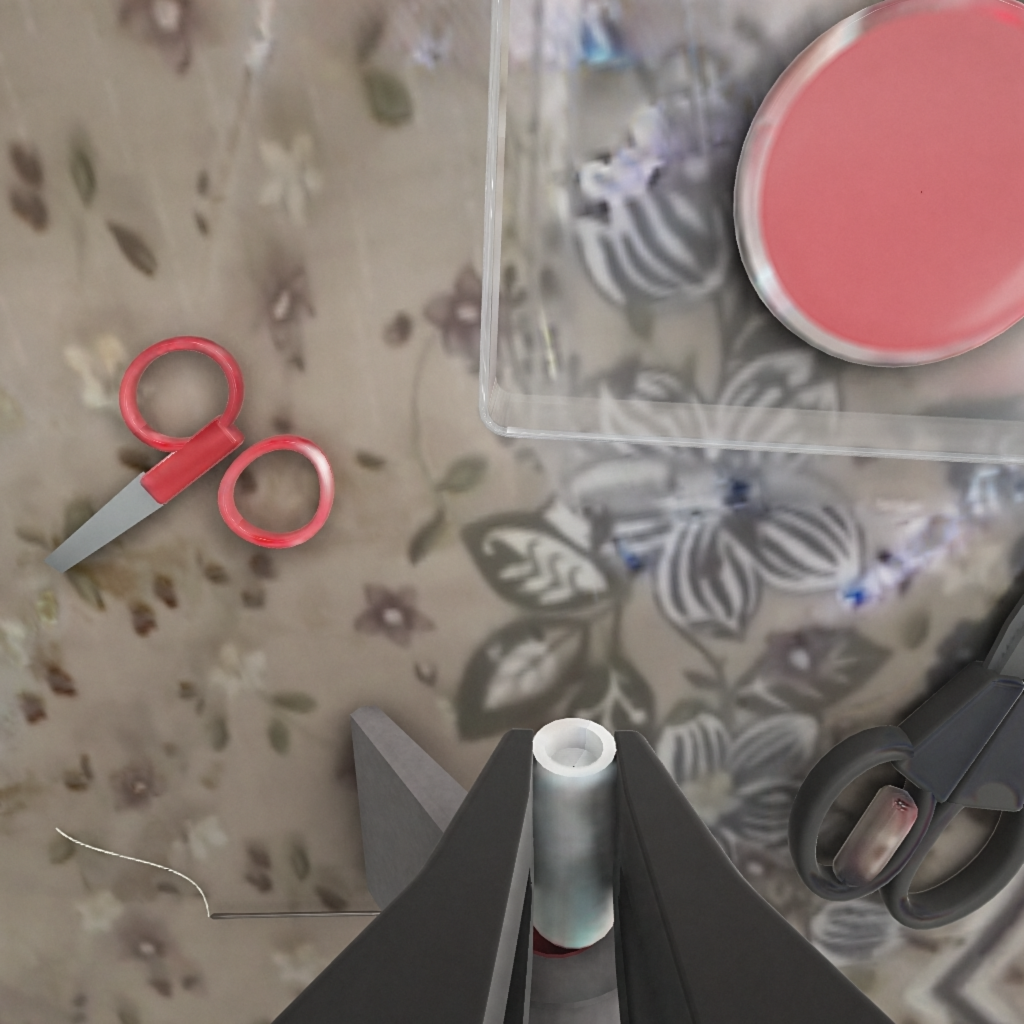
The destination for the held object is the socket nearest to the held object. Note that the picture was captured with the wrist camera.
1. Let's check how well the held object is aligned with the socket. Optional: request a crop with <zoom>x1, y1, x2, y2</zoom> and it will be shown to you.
<zoom>410, 590, 810, 990</zoom>
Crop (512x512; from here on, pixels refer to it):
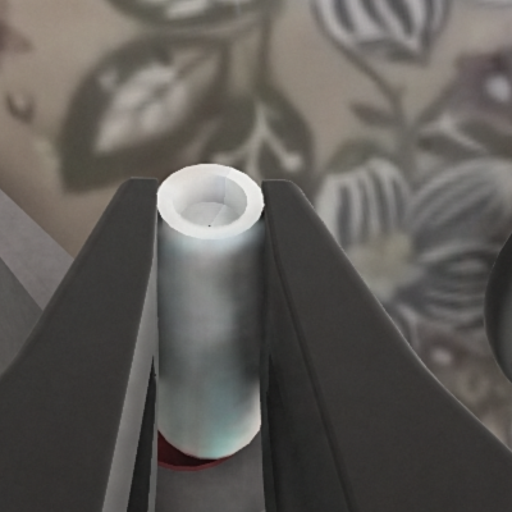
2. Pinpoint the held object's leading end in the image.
(207, 417)
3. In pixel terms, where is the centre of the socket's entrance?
(185, 418)
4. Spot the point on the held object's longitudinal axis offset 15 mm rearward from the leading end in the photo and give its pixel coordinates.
(208, 308)
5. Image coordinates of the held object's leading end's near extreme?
(207, 467)
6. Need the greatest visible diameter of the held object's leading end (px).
111
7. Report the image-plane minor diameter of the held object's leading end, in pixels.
95
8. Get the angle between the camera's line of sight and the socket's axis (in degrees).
44
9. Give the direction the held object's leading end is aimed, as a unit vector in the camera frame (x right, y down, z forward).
[0.02, 0.88, 0.48]
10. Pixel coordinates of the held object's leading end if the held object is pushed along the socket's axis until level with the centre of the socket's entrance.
(207, 435)
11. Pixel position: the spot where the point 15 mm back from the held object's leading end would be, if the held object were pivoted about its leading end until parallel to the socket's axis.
(208, 294)
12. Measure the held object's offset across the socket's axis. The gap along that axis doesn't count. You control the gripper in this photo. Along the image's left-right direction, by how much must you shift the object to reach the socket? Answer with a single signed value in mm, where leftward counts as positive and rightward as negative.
+2 mm
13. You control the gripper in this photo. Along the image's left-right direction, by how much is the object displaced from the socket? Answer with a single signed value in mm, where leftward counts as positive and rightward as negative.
-2 mm
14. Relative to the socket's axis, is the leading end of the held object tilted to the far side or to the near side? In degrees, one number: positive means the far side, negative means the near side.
+7
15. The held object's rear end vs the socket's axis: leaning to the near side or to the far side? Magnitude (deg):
7° to the near side
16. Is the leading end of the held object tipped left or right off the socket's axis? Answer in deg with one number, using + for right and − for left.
0
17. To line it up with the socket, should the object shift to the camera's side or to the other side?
the other side
